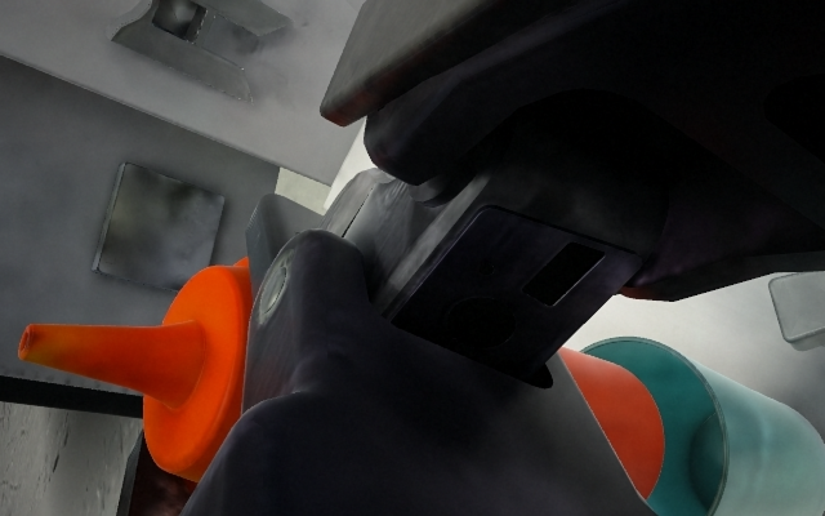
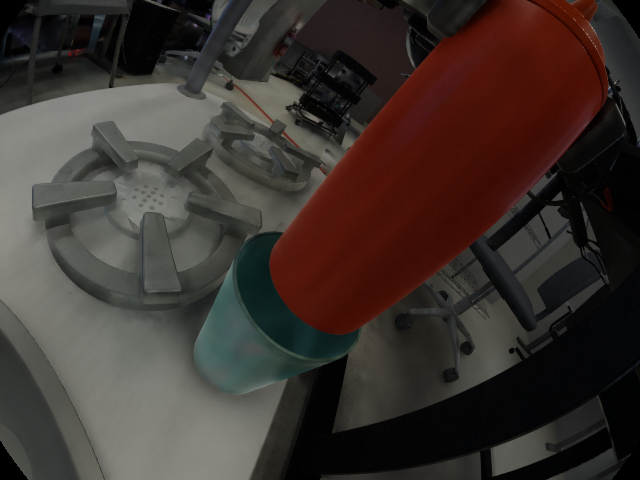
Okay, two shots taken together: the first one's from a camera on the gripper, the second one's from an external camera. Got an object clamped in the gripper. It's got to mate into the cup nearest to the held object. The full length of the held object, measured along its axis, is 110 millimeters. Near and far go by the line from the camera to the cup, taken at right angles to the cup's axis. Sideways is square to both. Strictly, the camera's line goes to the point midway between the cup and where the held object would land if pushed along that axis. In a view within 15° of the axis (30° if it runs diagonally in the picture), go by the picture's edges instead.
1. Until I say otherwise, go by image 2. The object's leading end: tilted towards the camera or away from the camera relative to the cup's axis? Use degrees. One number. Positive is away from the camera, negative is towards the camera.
1
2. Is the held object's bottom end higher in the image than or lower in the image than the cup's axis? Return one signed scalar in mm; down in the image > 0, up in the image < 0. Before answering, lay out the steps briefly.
Leading end at x=321, y=282, cup at x=305, y=289
Gap along the axis ≈ 7.3 mm
Pushed straight in, it lands at x=307, y=294
Its miss has a component of 5.4 px down in the image
Scale that way ≈ 3.25 px/mm
Offset = 5.4 / 3.25 = 1.7 mm
Final answer: 1.7
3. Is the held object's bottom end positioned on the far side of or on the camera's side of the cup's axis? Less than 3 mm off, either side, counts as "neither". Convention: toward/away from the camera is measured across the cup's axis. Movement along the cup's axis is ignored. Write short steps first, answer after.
Image 2: leading end at x=321, y=282, cup at x=305, y=289
Image 1: leading end at x=591, y=441, cup at x=619, y=444
Let g be the gap along the axis, d the offset away from image 2's camera, and s the offset downward in image 2
s ≈ 1.6 mm
In image 2 it looks 4.7 mm out along the axis: 0.75 g + 0.66 d - 0.01 s = 4.7
In image 1 it looks 5.5 mm out along the axis: 0.53 g - 0.59 d + 0.61 s = 5.5
Solving: g = 7.3 mm, d = -1.1 mm
Final answer: neither
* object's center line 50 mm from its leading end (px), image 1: x=417, y=408
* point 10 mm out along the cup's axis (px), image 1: x=592, y=439
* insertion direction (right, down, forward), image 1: [0.74, 0.26, 0.62]
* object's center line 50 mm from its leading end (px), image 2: x=455, y=148
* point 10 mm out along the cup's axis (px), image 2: x=324, y=270
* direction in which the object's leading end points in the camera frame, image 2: [-0.57, 0.63, 0.52]
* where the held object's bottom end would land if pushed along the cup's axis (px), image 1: x=611, y=444
